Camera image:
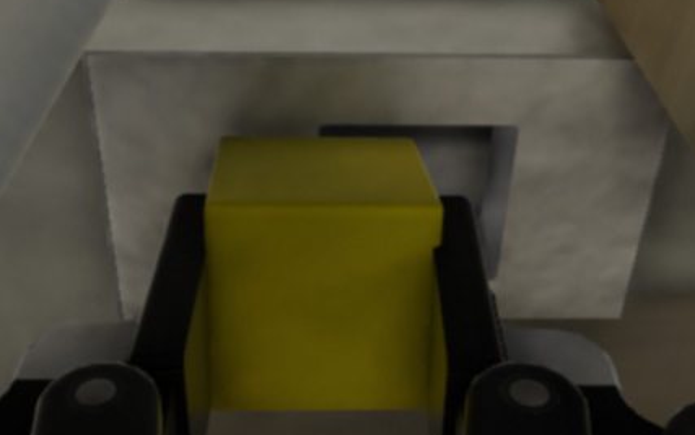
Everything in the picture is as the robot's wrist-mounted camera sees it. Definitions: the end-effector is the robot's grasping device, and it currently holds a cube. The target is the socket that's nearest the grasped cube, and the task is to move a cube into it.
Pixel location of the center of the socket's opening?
(412,207)

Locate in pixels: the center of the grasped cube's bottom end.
(315,225)

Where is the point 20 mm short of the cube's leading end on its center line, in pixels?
(320,279)

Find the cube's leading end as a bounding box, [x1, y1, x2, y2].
[219, 133, 414, 310]

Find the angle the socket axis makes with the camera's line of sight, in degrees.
36

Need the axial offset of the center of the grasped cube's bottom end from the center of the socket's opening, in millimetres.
6.0

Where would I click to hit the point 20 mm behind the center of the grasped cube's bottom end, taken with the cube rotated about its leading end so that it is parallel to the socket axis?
(316,309)

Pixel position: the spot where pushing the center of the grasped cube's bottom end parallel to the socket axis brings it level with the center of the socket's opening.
(315,204)

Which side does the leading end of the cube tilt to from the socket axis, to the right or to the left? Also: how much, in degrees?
3° left

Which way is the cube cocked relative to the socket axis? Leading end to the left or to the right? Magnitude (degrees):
3° left

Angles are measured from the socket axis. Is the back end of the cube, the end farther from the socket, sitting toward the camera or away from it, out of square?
Toward the camera

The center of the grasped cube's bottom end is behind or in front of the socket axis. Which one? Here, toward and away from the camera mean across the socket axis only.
in front

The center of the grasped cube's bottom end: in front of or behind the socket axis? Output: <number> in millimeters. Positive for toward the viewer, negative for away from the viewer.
2.4
